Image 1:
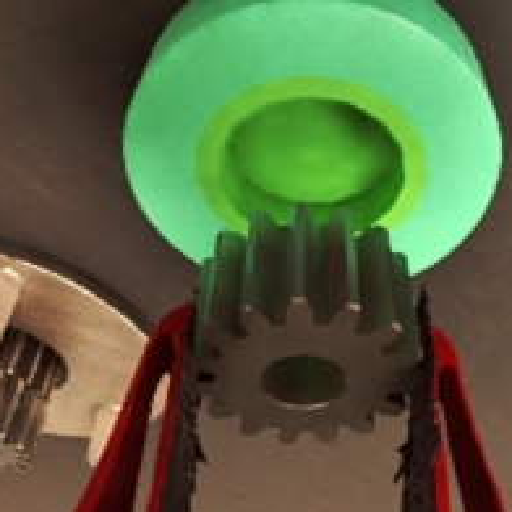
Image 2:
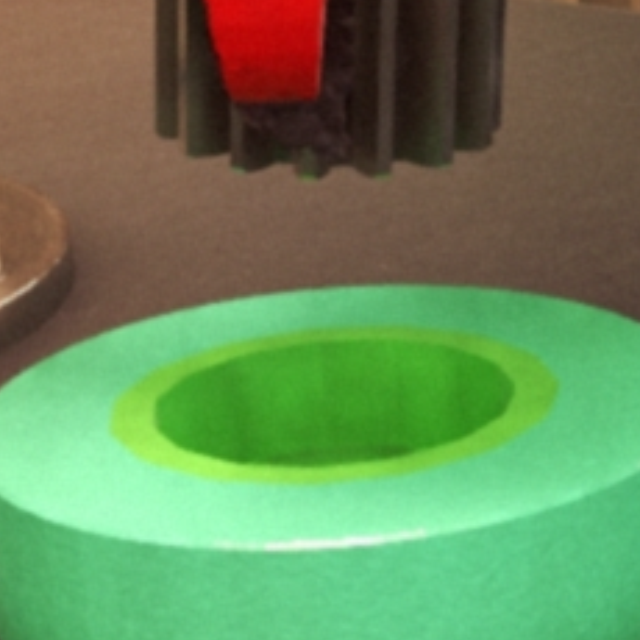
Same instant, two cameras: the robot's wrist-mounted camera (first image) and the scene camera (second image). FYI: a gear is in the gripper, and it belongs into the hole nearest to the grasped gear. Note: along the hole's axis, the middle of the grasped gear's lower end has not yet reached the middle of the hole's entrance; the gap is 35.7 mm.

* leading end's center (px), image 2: (326, 126)
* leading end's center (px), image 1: (305, 283)

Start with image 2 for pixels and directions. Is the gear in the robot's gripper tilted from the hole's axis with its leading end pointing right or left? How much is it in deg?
left, 5 degrees

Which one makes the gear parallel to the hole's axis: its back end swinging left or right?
left
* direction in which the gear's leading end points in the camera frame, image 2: [0.00, 0.93, 0.38]

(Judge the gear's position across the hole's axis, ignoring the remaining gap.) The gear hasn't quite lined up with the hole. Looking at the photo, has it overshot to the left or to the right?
It has overshot to the right.
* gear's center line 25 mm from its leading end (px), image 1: (303, 382)
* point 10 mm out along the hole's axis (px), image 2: (326, 325)
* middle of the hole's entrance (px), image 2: (332, 399)
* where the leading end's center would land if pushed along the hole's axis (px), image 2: (348, 398)

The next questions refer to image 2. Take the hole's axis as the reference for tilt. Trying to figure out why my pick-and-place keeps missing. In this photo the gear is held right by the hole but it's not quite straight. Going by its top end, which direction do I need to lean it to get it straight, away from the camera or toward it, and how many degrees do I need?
Away from the camera, 2°

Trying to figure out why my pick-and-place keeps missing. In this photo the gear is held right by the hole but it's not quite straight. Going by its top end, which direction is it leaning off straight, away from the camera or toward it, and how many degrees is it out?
Toward the camera, 2°
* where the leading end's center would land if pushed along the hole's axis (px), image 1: (310, 169)
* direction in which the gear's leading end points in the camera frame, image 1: [0.05, -0.54, 0.84]
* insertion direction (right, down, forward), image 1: [0.08, -0.62, 0.78]
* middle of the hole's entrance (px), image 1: (310, 175)
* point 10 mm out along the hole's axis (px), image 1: (309, 203)
